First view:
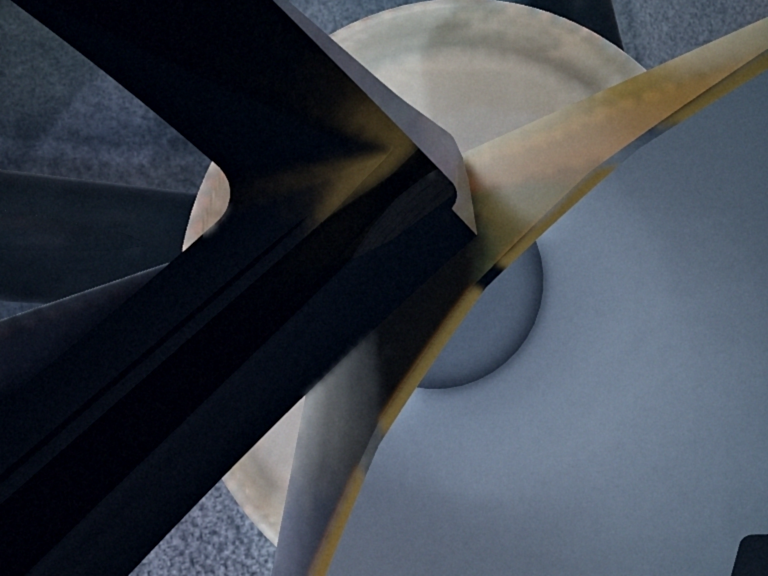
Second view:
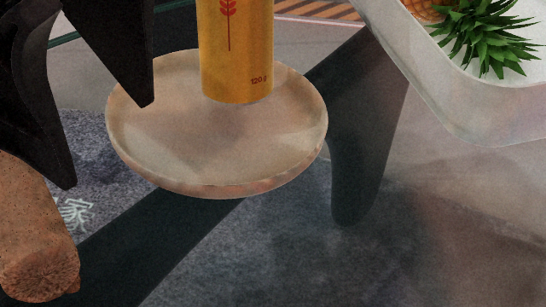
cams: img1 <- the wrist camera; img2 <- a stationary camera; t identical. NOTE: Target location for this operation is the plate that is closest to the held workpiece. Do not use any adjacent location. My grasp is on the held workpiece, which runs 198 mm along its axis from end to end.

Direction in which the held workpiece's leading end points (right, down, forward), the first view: [-0.06, -0.12, 0.99]
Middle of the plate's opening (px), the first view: [486, 309]
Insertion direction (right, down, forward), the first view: [-0.18, 0.00, 0.98]
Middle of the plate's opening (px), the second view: [217, 108]
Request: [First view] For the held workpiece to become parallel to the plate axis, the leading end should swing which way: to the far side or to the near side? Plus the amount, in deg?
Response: 6.3 deg to the near side
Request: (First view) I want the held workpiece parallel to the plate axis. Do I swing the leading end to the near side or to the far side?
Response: Near side
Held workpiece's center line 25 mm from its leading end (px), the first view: [451, 295]
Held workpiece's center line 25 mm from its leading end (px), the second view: [236, 63]
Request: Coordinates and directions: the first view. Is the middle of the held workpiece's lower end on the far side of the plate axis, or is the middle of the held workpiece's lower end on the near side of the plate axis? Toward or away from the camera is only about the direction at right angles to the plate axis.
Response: Near side
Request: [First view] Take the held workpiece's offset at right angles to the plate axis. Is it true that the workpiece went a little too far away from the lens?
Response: No
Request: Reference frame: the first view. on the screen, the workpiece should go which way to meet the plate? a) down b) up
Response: a
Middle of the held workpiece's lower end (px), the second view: [237, 88]
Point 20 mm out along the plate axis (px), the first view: [508, 310]
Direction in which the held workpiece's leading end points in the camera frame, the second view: [0.00, 0.83, 0.55]
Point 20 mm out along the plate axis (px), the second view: [216, 91]
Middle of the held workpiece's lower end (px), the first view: [437, 284]
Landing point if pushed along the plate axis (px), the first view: [426, 284]
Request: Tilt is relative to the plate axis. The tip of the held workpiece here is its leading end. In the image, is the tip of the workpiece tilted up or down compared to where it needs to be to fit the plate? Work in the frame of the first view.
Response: up
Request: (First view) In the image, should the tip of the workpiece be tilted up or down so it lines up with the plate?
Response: down
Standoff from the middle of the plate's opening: 14.2 mm
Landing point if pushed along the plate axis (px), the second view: [237, 101]
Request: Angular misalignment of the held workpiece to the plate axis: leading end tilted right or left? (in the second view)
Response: Right
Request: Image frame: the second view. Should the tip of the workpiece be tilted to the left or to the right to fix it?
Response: The tip should be tilted to the left.
